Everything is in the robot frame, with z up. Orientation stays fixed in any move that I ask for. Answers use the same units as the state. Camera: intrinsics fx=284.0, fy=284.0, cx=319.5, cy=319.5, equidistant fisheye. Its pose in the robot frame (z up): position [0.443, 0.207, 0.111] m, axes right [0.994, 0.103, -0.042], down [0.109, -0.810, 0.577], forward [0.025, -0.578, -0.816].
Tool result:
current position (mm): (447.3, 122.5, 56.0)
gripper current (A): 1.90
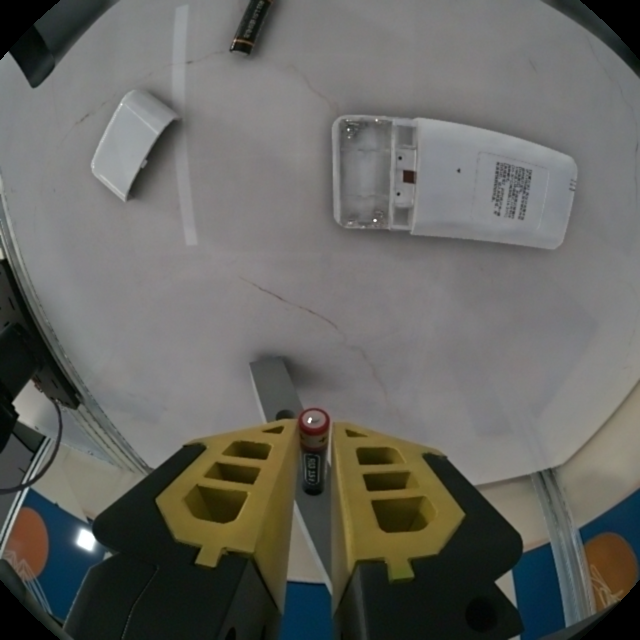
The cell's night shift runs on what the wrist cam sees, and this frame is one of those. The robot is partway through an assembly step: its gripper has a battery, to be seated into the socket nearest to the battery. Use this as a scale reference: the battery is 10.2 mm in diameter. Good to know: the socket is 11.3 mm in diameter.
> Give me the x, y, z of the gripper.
(447.3, 122.5, 56.0)
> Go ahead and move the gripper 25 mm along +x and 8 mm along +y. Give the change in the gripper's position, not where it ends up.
(25.0, 8.0, 0.0)
